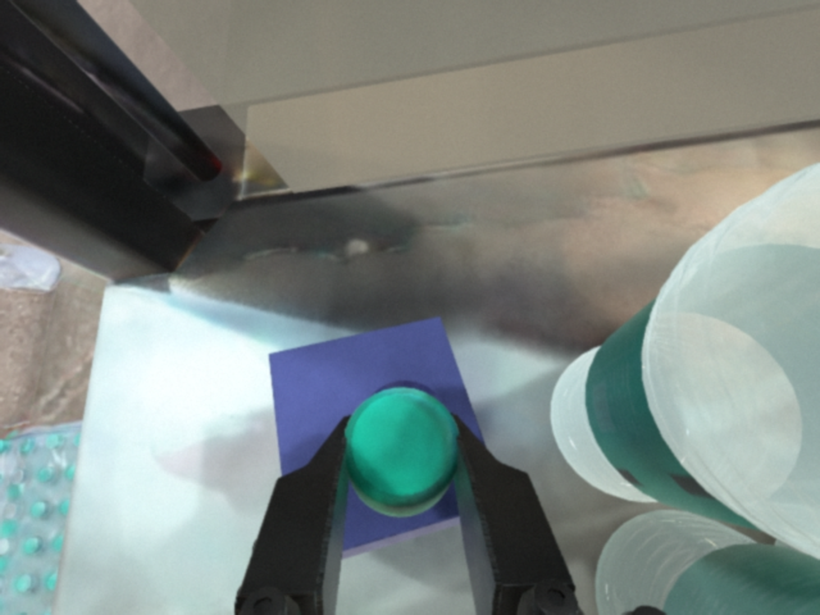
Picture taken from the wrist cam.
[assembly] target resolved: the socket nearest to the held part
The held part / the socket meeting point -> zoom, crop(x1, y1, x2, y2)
crop(220, 245, 590, 615)
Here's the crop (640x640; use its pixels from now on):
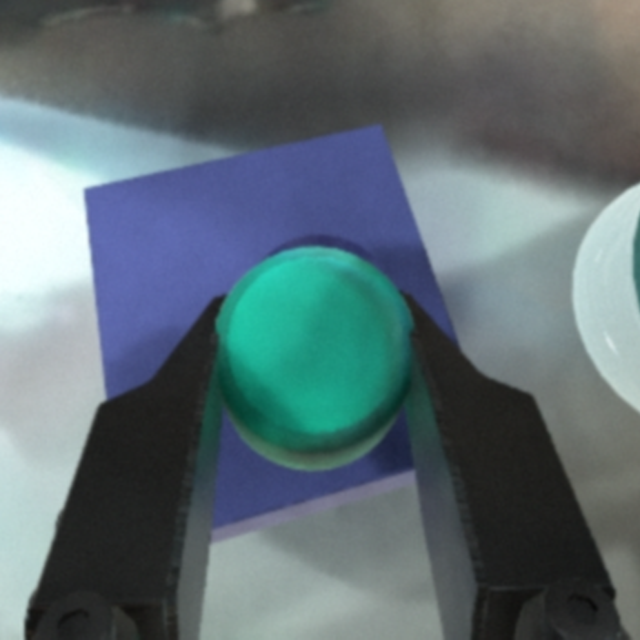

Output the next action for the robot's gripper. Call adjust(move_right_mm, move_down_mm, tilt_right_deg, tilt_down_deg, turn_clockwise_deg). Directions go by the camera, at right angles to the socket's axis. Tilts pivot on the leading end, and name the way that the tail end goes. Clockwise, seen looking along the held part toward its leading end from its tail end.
adjust(1.4, -17.7, -1, 0, 0)
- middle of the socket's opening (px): (319,307)
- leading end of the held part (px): (313,369)
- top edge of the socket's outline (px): (320,234)
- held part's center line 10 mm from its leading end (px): (314,353)
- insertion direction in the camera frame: [-0.03, 0.53, 0.85]
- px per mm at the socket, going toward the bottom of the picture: 4.8
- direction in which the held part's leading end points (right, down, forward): [-0.04, 0.54, 0.84]
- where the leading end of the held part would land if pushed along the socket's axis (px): (311,398)
